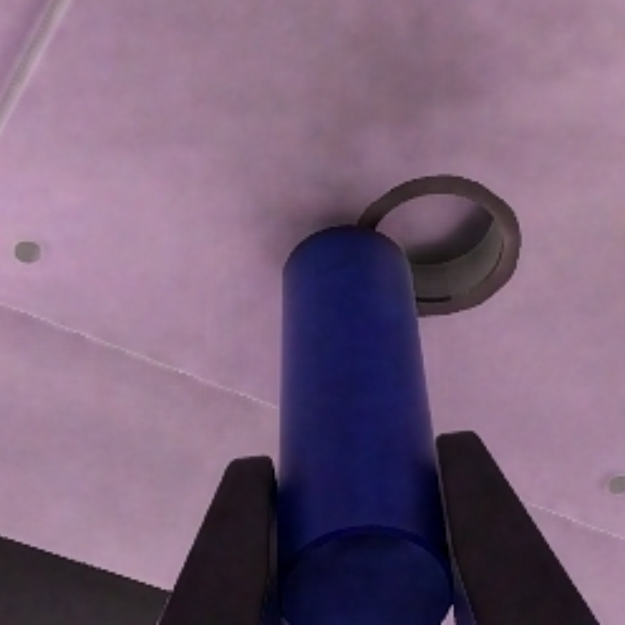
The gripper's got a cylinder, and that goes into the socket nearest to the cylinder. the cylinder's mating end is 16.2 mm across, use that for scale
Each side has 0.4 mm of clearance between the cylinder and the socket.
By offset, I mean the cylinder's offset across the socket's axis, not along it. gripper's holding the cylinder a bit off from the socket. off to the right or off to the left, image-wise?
to the left
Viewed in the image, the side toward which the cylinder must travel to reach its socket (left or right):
Right
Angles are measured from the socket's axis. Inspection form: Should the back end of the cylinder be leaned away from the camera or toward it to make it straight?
The back end should be leaned 4° away from the camera.
